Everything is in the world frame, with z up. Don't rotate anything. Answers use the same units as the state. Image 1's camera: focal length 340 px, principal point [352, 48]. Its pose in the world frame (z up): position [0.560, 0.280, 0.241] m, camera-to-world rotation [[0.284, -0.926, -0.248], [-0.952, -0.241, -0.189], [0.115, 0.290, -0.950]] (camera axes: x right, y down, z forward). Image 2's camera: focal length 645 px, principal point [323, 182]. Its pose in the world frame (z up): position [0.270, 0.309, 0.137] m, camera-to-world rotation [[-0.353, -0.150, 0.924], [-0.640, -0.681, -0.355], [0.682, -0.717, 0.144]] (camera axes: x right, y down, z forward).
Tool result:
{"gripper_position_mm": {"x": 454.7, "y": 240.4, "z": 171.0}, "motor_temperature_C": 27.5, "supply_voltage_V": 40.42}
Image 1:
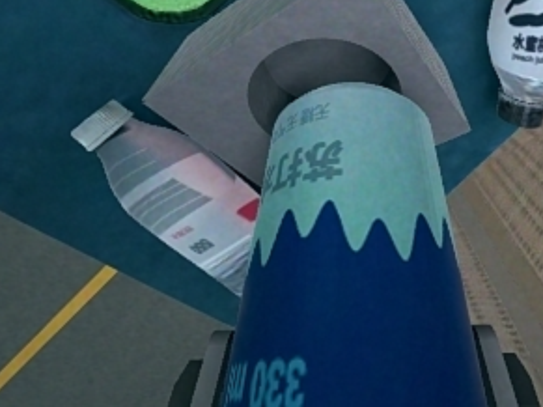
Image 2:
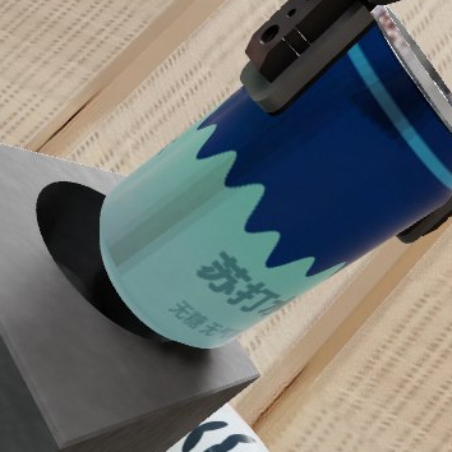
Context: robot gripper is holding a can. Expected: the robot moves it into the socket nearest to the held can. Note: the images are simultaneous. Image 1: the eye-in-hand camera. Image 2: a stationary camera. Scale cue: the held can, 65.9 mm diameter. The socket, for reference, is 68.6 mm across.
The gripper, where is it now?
{"x": 454.7, "y": 240.4, "z": 171.0}
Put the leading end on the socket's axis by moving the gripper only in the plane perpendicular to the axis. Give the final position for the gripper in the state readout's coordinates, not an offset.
{"x": 456.2, "y": 253.3, "z": 171.5}
